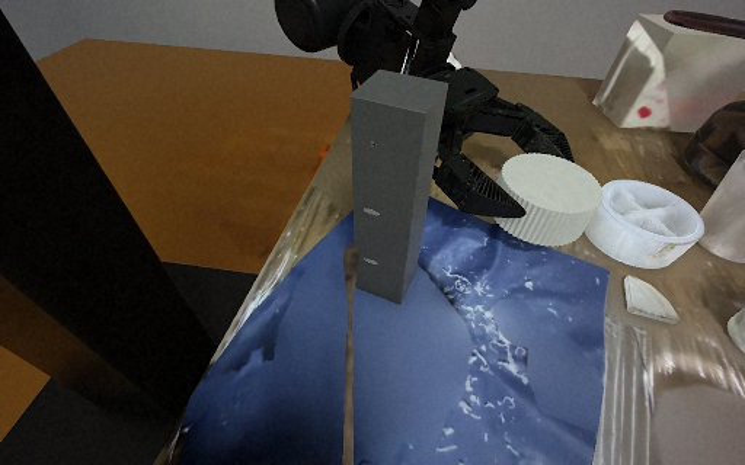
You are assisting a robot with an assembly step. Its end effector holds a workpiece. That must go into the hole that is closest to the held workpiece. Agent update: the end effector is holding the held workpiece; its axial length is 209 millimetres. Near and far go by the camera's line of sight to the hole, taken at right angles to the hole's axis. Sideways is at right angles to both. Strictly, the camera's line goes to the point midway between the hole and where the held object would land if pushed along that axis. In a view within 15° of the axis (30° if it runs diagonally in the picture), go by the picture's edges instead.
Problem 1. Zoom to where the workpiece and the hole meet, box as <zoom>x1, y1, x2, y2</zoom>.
<zoom>290, 170, 440, 320</zoom>
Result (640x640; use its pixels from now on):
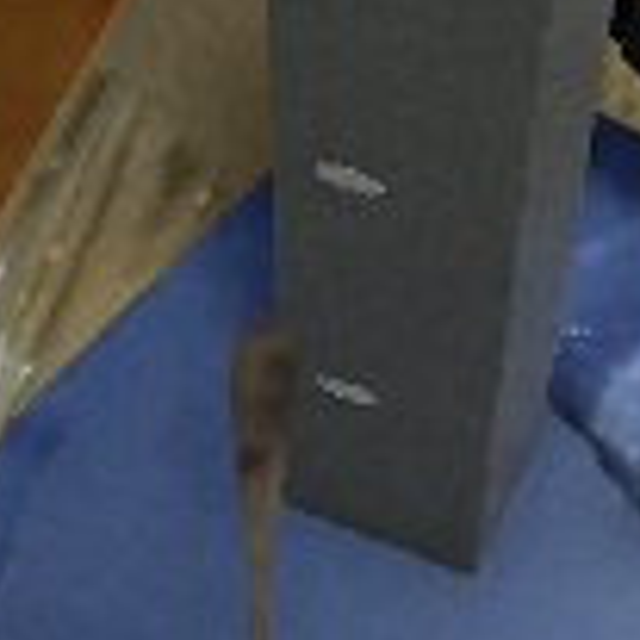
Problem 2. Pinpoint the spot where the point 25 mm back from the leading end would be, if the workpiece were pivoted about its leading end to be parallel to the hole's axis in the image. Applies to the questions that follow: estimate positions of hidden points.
[179, 437]
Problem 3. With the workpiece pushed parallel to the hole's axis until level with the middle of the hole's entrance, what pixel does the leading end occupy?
[348, 188]
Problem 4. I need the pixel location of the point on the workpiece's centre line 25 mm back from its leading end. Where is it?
[261, 453]
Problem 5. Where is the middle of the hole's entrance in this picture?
[350, 179]
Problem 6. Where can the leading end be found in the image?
[262, 315]
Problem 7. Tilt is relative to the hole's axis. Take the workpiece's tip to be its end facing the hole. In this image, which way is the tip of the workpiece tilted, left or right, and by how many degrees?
Left, 25 degrees
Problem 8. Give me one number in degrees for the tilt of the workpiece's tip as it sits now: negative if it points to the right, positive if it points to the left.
+25°
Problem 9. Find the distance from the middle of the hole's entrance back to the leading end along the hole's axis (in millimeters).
30.2 mm
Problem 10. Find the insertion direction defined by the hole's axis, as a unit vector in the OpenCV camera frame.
[0.42, -0.65, 0.64]
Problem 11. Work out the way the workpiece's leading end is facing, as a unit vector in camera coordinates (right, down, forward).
[-0.03, -0.73, 0.68]
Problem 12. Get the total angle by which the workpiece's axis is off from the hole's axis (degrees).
27 degrees
